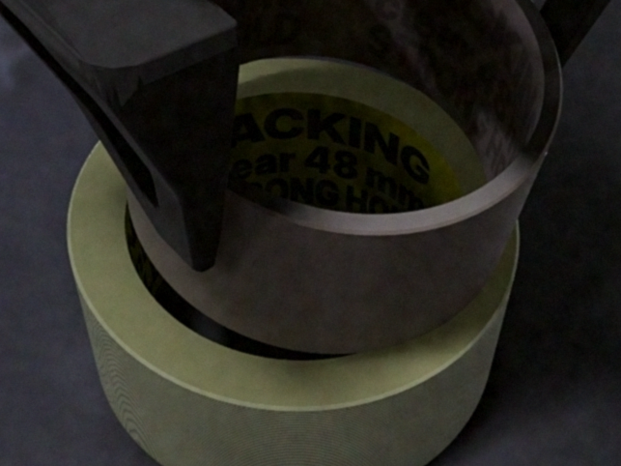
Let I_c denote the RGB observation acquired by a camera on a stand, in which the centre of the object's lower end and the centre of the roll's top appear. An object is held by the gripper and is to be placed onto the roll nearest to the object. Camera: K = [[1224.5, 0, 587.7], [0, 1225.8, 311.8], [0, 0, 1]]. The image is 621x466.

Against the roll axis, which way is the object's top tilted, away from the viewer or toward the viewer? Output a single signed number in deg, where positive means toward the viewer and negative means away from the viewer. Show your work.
If it were straight, the object would be seen about 39° from end-on
It's seen about 35° from end-on
Its top leans 39 - 35 = 4° toward the viewer, so its leading end points away from the viewer
Answer: 4

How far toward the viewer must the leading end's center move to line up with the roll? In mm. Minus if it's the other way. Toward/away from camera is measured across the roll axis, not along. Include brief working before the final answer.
Leading end at (325, 188), roll at (302, 216)
Gap along the axis ≈ 6.5 mm
Pushed straight on, it lands at (325, 206)
Its miss has a component of 11.5 px away from the viewer
Scale that way ≈ 3.47 px/mm
Offset = 11.5 / 3.47 = 3.3 mm
Answer: 3.3

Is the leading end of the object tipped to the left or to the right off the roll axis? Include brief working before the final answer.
Leading end at (325, 188)
30 mm back along its center line: (342, 106)
If it were straight, that would be at (329, 96)
The difference has a component of 13.1 px to the right
At about 4.97 px/mm, that's 13.1 / 4.97 = 2.6 mm
Its top leans asin(2.6 / 30) = 5° that way, so its leading end points to the left
Answer: Left
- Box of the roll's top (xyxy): [66, 57, 520, 410]
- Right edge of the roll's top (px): (520, 225)
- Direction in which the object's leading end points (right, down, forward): [-0.29, 0.48, 0.83]
